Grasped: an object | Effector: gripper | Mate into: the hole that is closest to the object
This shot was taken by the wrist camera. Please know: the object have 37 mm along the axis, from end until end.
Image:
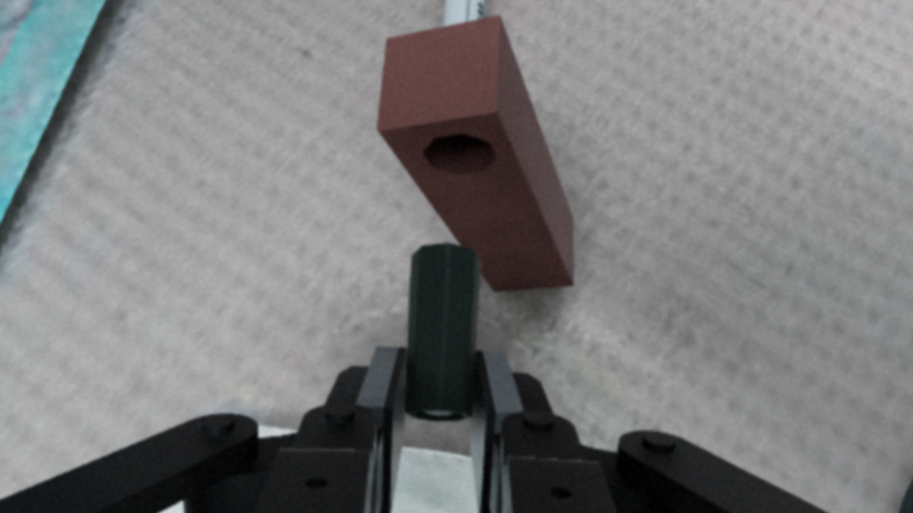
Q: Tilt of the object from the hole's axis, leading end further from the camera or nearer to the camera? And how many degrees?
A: 0.0°

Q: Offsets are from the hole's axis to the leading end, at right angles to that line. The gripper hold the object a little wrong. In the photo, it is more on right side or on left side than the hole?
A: Left side

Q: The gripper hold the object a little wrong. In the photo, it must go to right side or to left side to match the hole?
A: Right side

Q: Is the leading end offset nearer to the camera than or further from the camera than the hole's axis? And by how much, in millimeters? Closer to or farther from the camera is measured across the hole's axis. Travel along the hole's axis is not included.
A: further, 6.5 mm

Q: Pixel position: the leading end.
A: (446, 257)

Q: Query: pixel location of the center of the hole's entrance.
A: (460, 155)

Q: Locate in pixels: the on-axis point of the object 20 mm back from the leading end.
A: (442, 340)

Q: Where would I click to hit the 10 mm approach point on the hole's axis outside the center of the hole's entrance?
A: (457, 192)

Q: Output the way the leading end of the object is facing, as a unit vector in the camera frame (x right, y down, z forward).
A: [0.05, -0.93, 0.37]

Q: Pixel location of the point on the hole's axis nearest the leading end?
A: (454, 245)

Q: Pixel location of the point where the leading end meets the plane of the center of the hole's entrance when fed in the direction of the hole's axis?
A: (451, 169)
